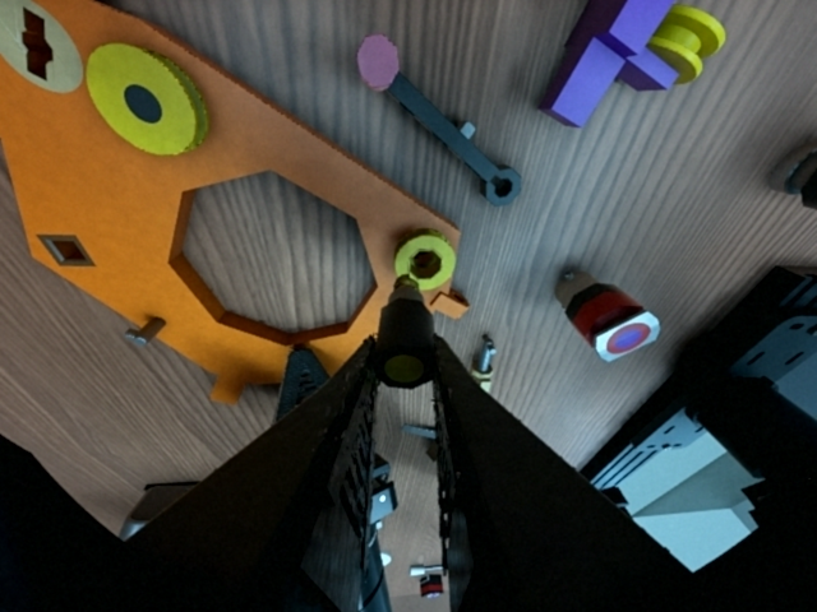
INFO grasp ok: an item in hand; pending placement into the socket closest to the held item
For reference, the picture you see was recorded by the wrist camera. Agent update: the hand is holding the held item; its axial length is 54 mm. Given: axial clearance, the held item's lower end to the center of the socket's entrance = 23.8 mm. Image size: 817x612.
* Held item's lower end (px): (406, 283)
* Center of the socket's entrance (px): (425, 265)
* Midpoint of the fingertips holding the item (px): (405, 350)
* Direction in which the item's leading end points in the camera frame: [0.01, -0.58, 0.81]
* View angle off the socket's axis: 29 degrees
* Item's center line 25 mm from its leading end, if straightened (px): (412, 315)
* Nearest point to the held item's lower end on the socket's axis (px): (432, 288)
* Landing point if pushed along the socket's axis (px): (402, 260)
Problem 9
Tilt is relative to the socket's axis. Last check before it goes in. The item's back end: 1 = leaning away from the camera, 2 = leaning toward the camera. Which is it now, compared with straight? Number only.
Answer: 2
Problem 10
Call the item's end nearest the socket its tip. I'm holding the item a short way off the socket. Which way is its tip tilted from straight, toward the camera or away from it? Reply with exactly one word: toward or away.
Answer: away
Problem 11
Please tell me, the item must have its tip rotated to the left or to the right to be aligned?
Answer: To the left.
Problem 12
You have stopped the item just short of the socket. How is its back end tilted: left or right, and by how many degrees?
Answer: Left, 6°
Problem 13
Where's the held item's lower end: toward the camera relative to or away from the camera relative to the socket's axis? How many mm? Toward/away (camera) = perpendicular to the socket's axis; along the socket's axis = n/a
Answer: Toward, 6 mm
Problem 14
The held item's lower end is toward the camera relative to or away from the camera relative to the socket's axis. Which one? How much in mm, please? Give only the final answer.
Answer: Toward, 6 mm
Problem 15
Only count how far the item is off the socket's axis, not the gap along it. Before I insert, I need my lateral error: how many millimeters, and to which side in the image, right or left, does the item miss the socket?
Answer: 12 mm, left
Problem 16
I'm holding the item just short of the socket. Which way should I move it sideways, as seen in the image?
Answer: Right.
